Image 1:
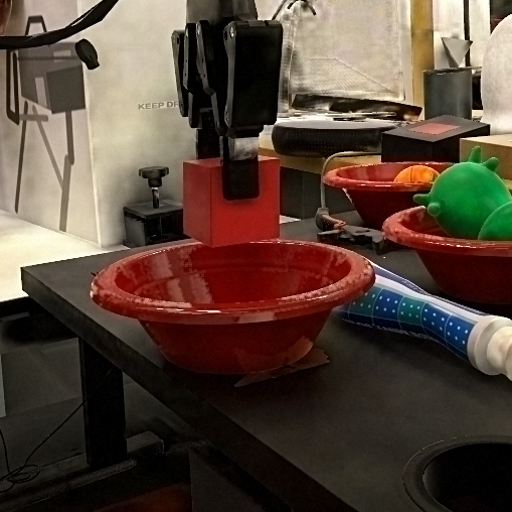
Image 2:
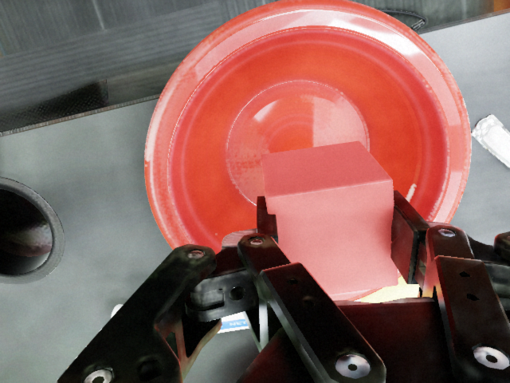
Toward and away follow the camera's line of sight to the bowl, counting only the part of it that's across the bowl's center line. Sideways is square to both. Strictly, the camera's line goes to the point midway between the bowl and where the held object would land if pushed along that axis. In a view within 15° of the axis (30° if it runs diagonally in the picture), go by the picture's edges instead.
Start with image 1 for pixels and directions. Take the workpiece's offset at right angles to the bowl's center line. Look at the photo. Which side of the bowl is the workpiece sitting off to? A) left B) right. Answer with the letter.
A
